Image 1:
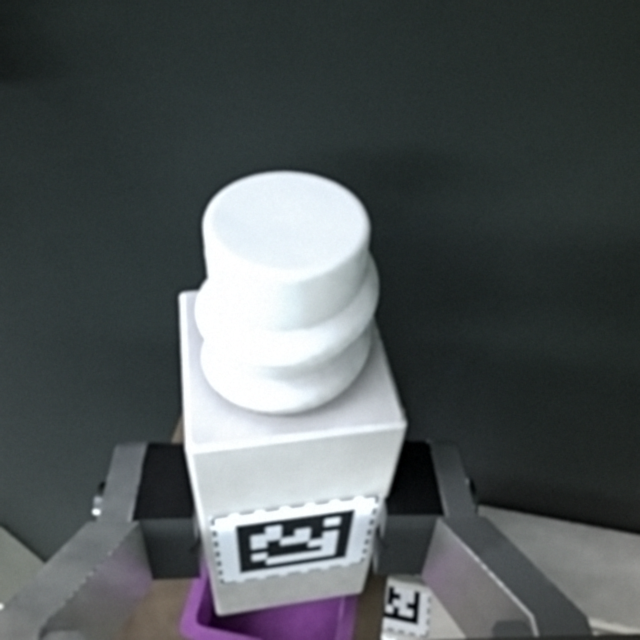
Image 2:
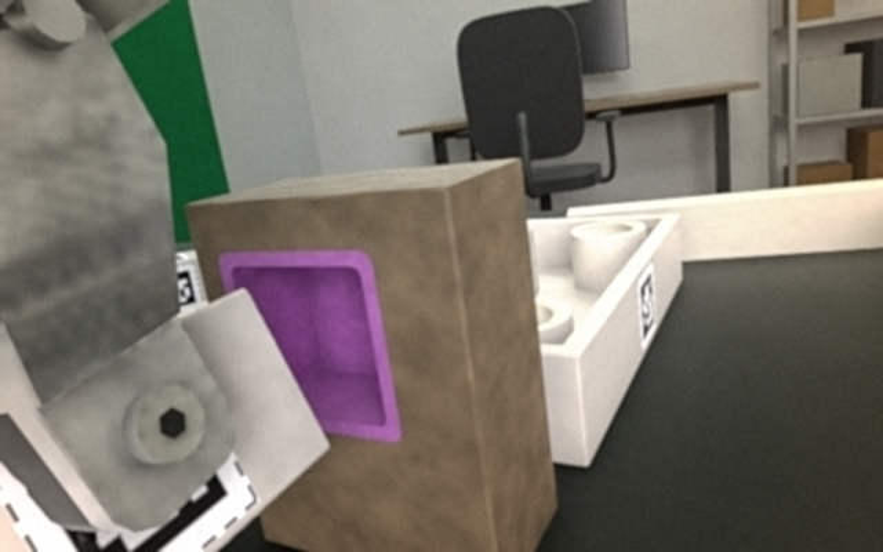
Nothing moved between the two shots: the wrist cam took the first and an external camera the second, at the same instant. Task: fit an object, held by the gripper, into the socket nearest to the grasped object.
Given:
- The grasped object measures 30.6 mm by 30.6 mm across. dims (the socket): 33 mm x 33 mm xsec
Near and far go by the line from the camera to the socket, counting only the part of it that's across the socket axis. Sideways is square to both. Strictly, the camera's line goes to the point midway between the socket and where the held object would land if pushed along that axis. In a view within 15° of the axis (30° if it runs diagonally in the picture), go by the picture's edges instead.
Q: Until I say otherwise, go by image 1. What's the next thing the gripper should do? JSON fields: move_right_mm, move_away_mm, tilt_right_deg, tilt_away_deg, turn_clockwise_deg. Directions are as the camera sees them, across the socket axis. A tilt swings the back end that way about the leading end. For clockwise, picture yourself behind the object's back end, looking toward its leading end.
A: {"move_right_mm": -0.2, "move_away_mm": -0.2, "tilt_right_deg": 0, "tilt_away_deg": -2, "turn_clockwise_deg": 20}
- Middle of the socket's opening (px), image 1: [279, 567]
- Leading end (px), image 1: [281, 534]
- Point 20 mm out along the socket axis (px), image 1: [280, 534]
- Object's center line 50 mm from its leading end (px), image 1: [284, 401]
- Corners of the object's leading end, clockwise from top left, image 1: [208, 482], [335, 466], [362, 593], [217, 616]
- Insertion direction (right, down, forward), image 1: [-0.06, 0.66, 0.75]
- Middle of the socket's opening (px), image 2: [306, 345]
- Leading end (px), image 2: [236, 388]
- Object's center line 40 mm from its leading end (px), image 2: [4, 539]
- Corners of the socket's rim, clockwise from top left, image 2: [229, 266], [359, 266], [388, 428], [263, 410]
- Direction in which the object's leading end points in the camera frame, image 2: [0.45, -0.32, 0.83]
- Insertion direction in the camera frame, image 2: [0.47, -0.29, 0.83]
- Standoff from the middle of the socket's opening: 19.2 mm
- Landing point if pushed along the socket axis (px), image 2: [306, 346]
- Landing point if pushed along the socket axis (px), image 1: [280, 566]
